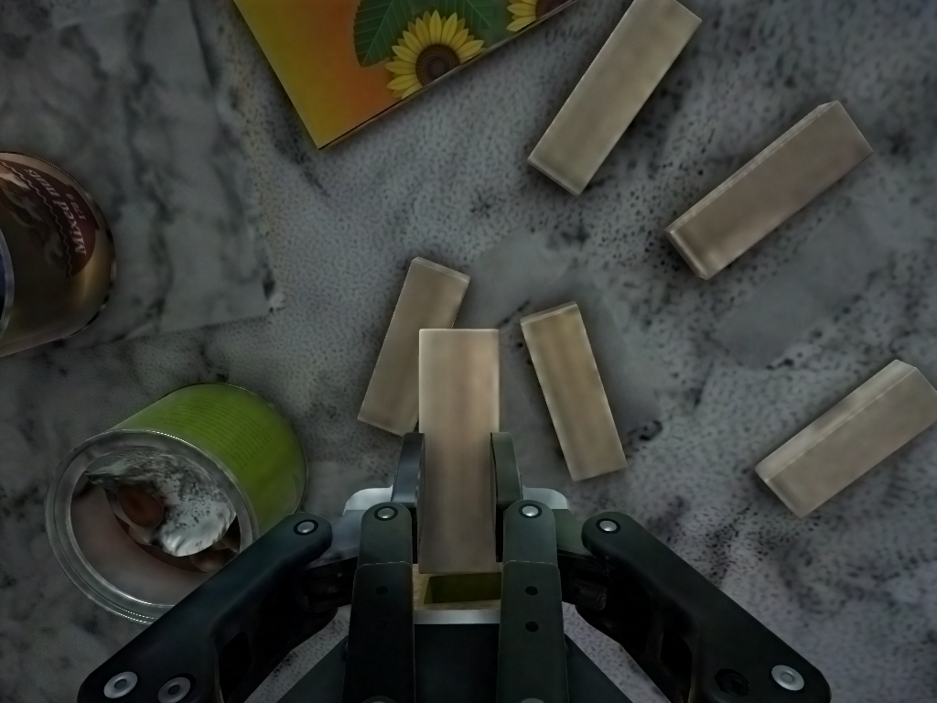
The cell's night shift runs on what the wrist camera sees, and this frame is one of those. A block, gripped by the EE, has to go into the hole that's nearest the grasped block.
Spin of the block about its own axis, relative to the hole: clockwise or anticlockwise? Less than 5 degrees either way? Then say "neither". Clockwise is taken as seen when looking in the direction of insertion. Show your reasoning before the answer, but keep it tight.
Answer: Across its leading end, its midline runs from [418, 566] to [496, 565]
Matched to the hole, that would run from [419, 565] to [497, 567]
So it's rolled about 8° anticlockwise
So: anticlockwise

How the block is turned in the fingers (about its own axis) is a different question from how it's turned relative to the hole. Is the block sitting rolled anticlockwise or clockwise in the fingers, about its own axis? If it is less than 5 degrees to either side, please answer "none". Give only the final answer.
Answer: none

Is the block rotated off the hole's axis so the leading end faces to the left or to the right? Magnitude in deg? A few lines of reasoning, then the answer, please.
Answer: Leading end at [458, 566]
50 mm back along its center line: [458, 409]
If it were straight, that would be at [437, 419]
The difference has a component of 22.6 px to the right
At about 3.22 px/mm, that's 22.6 / 3.22 = 7.0 mm
Its tail end leans asin(7.0 / 50) = 8° that way, so its leading end points to the left
So: left, 8 degrees

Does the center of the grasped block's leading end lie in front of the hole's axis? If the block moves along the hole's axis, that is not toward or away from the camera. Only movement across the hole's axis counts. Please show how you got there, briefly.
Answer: Leading end at [458, 566], hole at [463, 587]
Gap along the axis ≈ 14.7 mm
Pushed straight in, it lands at [463, 606]
Its miss has a component of 18.5 px toward the viewer
Scale that way ≈ 1.84 px/mm
Offset = 18.5 / 1.84 = 10.1 mm
So: yes

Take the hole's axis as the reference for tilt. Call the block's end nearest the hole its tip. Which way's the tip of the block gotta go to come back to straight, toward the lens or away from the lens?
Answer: Away

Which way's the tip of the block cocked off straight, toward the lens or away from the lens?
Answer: Toward

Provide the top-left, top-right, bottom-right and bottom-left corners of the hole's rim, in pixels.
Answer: [429, 576], [501, 571], [501, 599], [423, 604]

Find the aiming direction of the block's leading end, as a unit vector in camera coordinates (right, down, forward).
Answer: [0.00, 1.00, -0.01]

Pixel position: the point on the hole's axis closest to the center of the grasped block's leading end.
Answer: [458, 549]

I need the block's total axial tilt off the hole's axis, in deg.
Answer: 16 degrees
